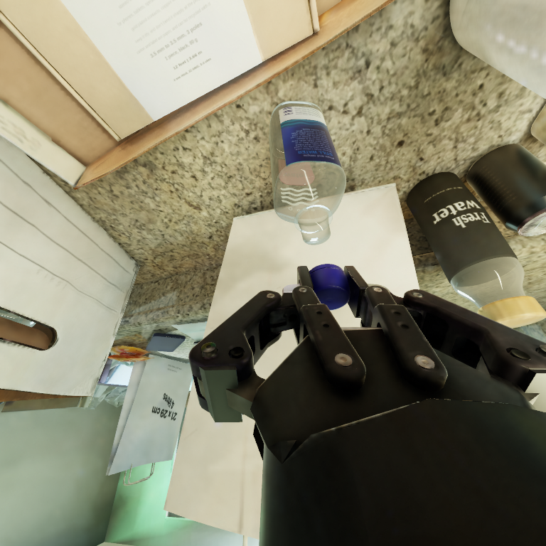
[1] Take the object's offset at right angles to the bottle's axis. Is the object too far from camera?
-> Yes
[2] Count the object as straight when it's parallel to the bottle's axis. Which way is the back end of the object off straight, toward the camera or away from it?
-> Toward the camera, by 12°.
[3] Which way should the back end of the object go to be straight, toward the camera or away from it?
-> Away from the camera, by 12°.
